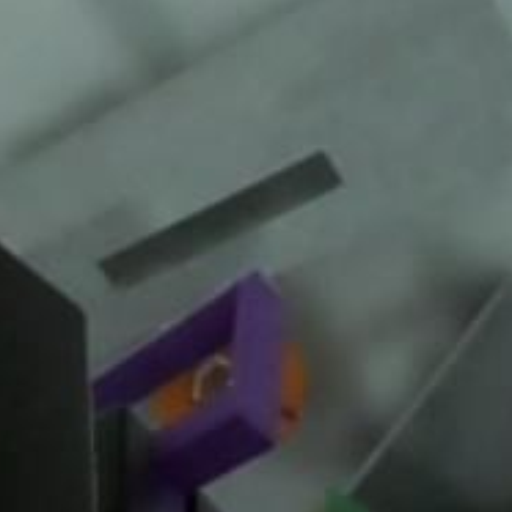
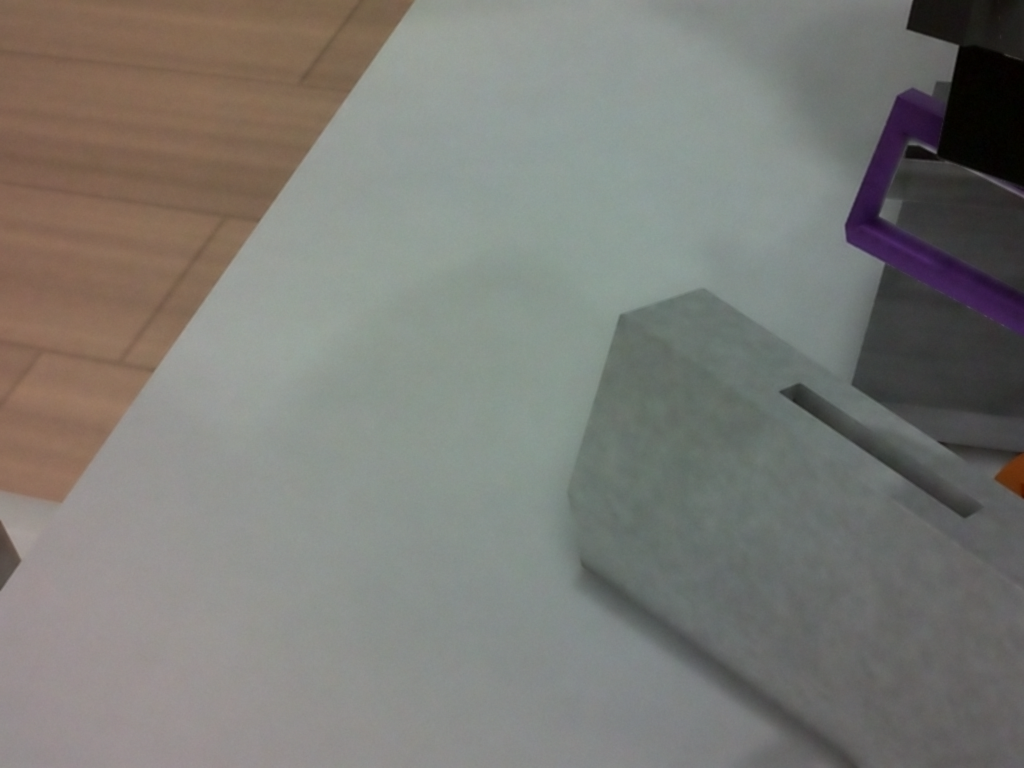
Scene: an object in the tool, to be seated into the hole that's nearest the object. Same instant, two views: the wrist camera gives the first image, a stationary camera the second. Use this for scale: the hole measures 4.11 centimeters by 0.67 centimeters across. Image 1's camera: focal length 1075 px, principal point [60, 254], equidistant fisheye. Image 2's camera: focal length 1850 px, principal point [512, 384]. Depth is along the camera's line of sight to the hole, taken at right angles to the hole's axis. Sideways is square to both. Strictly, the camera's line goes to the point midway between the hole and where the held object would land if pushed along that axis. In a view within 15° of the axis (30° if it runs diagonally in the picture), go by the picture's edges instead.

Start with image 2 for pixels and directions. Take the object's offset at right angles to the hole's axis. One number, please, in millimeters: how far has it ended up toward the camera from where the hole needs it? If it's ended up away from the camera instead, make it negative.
+6 mm

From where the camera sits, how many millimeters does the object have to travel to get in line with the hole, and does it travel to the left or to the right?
2 mm, to the left

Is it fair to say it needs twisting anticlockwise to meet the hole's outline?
No

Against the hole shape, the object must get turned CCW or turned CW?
CW

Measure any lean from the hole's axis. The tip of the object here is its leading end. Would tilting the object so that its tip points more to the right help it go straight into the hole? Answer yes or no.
yes

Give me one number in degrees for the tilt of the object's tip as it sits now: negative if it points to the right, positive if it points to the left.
+2°
